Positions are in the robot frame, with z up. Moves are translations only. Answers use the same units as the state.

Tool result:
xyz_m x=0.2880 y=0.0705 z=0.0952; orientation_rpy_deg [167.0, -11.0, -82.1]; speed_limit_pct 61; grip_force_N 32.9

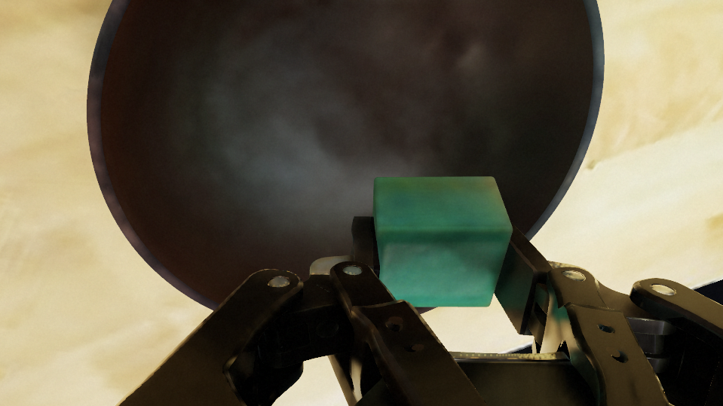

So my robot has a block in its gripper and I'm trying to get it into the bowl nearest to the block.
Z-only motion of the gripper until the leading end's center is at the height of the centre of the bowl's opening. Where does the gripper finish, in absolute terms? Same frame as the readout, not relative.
x=0.2880 y=0.0705 z=0.0883
